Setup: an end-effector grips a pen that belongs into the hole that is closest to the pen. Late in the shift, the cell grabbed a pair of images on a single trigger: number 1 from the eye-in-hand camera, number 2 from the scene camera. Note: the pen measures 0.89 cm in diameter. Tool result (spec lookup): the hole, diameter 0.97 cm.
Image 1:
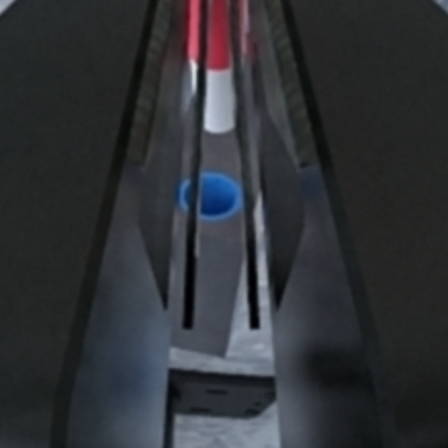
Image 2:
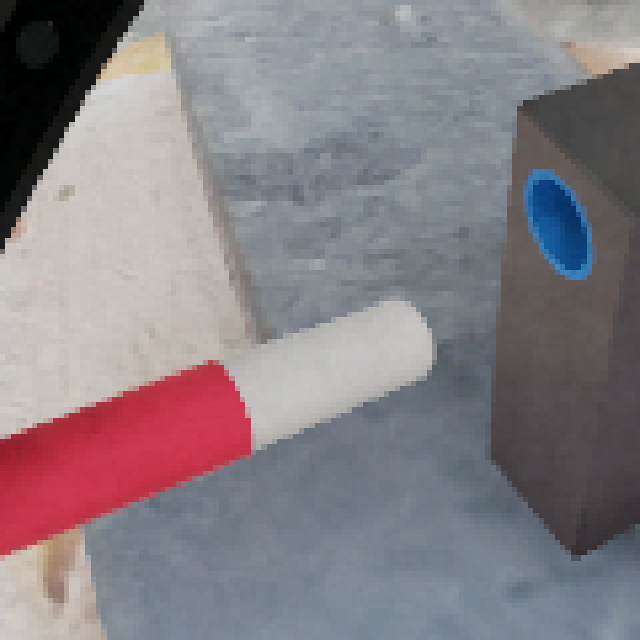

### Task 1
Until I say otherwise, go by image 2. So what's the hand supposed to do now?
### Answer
Swing the pen's rear end 3 deg toward the bottom of the picture and 8 deg to the far side, pivoting on its leading end. Shift the pen 4.2 mm toward the top of the picture and 4.0 mm to the near side. Then guide it straight in.
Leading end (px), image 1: [218, 118]
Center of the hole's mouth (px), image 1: [210, 195]
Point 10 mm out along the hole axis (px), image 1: [213, 165]
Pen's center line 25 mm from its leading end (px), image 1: [216, 31]
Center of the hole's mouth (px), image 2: [558, 224]
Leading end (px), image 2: [415, 336]
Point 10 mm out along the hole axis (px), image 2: [472, 261]
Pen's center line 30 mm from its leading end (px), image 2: [131, 446]
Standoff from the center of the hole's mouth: 17.0 mm
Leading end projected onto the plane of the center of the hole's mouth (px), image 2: [558, 271]
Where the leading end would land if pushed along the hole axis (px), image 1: [212, 173]
